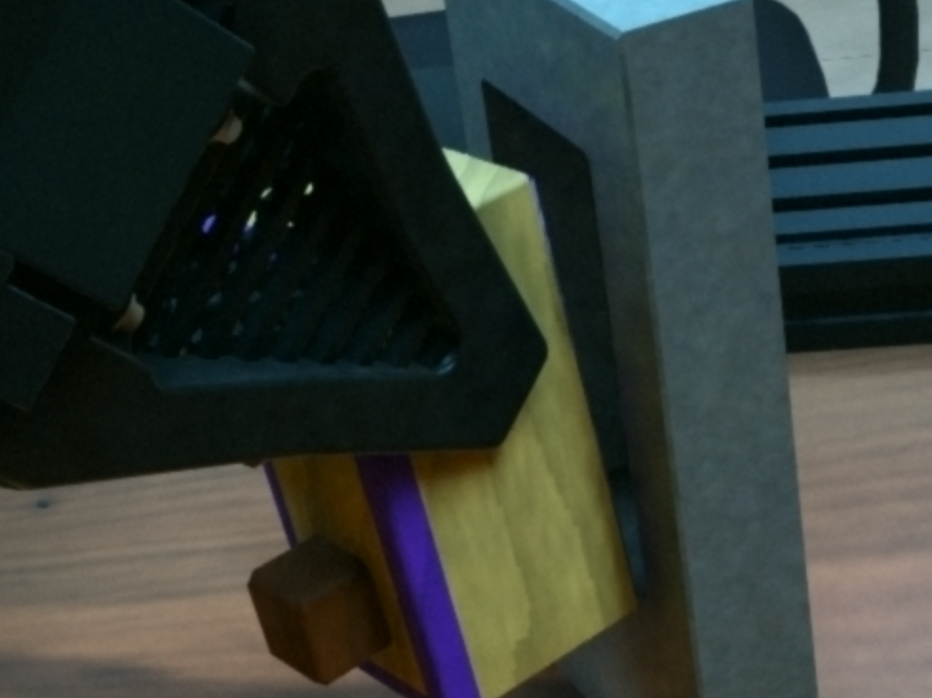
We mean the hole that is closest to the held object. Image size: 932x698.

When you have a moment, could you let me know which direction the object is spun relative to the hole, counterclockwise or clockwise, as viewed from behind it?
Counterclockwise
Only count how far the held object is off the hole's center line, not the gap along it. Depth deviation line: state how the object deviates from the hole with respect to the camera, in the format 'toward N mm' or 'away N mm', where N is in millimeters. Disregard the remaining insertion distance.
toward 1.2 mm
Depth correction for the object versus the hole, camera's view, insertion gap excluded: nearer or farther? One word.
farther
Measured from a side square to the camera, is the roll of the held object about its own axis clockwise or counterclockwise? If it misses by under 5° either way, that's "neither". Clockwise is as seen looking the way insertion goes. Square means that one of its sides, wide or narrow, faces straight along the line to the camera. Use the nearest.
Clockwise
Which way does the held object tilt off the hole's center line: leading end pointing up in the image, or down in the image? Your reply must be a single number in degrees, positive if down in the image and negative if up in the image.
-10
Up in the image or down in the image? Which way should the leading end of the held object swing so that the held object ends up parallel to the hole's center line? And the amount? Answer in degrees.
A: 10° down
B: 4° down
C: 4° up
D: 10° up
A
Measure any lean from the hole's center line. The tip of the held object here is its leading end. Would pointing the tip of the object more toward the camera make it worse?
No
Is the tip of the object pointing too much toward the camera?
No
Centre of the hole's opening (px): (564, 342)
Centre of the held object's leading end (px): (519, 369)
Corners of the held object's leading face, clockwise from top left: (389, 124), (535, 171), (645, 609), (504, 536)
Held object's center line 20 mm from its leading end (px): (395, 440)
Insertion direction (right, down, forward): [0.90, -0.31, 0.32]
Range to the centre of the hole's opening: 32.3 cm
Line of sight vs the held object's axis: 63°
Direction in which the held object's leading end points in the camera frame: [0.77, -0.45, 0.46]
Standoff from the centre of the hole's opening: 7.5 mm
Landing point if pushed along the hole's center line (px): (570, 352)
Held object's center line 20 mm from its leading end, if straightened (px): (376, 417)
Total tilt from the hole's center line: 14°
